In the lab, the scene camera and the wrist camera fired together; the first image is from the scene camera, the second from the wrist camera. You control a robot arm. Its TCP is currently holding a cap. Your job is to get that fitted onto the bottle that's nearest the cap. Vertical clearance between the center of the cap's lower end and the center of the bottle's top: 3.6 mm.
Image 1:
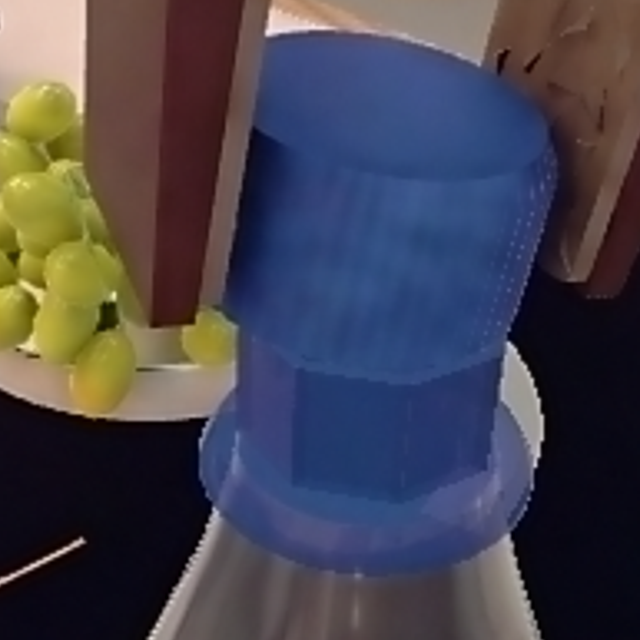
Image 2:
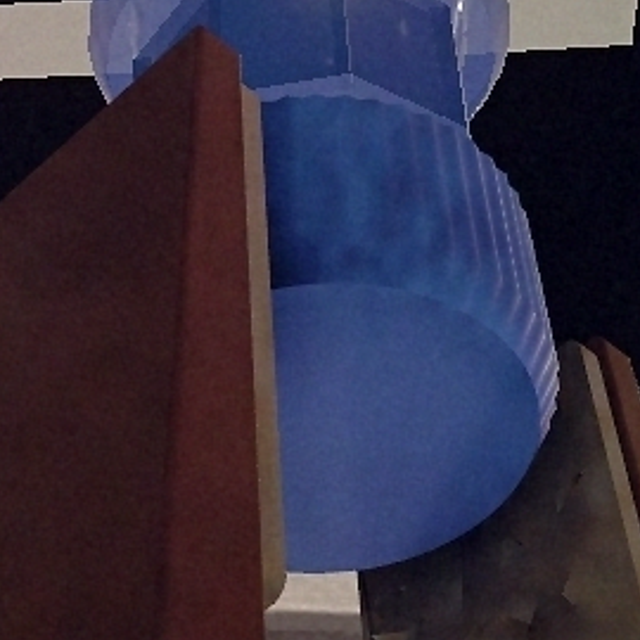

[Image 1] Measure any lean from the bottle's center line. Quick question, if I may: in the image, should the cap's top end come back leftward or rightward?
It should come back 7° leftward.

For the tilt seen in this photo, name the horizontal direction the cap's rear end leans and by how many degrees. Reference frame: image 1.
Right, 7°

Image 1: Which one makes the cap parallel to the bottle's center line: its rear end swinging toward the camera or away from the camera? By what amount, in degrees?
3° away

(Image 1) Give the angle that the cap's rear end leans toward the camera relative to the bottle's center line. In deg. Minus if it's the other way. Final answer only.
3

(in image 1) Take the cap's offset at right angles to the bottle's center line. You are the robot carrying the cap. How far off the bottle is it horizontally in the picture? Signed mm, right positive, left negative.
-2.8 mm

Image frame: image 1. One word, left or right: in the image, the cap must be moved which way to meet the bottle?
right

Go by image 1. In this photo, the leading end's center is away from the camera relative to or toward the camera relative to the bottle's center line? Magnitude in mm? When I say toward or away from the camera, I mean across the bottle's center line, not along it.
0.9 mm away

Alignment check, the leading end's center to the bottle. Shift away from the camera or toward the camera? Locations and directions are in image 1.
toward
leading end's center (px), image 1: (349, 264)
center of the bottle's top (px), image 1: (377, 307)
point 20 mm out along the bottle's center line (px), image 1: (394, 93)
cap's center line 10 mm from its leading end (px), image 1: (370, 164)
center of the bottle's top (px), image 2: (310, 201)
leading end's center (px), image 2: (313, 267)
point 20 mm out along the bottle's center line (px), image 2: (325, 439)
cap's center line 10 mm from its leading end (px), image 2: (321, 371)
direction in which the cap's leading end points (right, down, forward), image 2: [-0.05, -0.65, 0.76]
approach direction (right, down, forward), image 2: [-0.05, -0.75, 0.66]
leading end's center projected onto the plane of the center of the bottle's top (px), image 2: (311, 228)
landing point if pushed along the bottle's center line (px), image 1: (347, 300)

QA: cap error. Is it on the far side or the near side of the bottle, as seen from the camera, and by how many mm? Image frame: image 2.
Far side, 2.9 mm
